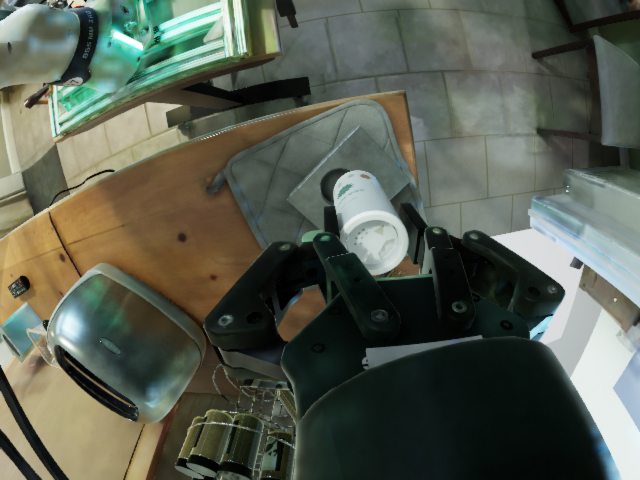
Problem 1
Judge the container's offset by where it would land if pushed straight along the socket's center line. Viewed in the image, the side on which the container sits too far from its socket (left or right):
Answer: Right
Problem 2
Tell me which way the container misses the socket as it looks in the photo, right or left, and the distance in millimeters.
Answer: Right, 12 millimeters
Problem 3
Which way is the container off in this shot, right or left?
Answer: It's off to the right.
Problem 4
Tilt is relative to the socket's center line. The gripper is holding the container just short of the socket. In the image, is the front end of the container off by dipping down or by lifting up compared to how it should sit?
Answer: up
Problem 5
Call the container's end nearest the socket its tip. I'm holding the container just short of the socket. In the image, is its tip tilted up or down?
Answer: Up
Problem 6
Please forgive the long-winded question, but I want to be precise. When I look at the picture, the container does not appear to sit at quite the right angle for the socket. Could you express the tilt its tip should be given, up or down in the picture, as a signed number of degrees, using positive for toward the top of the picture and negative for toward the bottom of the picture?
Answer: -5.2°
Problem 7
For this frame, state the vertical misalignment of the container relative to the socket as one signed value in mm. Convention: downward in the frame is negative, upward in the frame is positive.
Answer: +13 mm
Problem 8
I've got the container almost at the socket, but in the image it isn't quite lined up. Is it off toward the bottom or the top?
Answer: top
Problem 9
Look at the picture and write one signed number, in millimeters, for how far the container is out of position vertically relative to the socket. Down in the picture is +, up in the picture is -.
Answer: -13 mm
